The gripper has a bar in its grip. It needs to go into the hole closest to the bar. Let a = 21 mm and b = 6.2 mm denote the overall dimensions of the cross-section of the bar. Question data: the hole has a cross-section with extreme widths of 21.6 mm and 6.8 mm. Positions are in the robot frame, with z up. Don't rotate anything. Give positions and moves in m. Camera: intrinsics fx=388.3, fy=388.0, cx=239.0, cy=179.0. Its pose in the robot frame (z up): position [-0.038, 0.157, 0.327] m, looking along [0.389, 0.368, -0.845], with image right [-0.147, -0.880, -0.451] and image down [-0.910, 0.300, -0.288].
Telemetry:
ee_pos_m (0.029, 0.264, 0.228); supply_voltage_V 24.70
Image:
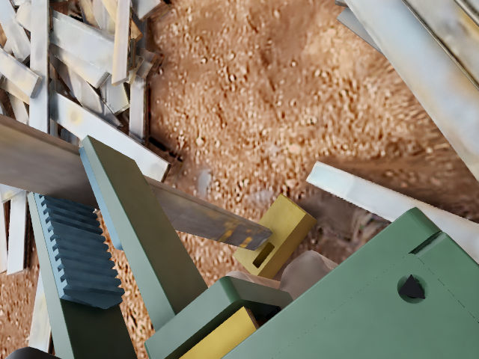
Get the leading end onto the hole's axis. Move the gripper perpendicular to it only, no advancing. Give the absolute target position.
(0.017, 0.265, 0.228)

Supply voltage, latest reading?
24.70 V
